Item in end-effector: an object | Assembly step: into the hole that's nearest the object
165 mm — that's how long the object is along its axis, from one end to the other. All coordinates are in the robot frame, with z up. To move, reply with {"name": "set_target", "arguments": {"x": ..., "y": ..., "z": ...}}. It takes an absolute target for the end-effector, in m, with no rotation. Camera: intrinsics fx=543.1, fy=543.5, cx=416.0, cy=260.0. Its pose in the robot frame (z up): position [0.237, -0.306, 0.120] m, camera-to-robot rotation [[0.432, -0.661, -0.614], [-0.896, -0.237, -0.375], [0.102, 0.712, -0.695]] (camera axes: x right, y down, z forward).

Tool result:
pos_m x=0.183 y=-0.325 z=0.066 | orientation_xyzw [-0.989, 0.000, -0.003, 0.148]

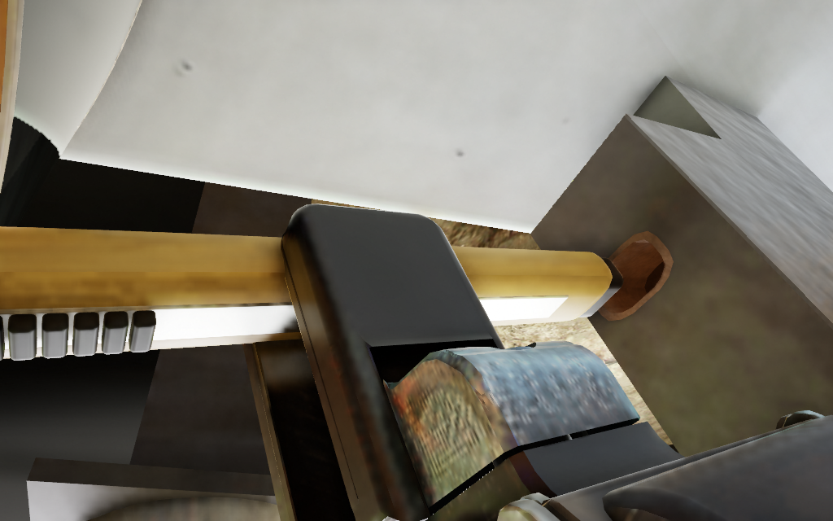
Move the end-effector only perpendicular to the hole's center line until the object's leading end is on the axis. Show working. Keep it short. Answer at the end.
Now at x=0.183 y=-0.325 z=0.066
Move by x=0.005 y=0.000 z=0.001
x: 0.183 + 0.005 = 0.188
y: -0.325 + 0.000 = -0.325
z: 0.066 + 0.001 = 0.067
Answer: {"name": "set_target", "arguments": {"x": 0.188, "y": -0.325, "z": 0.067}}
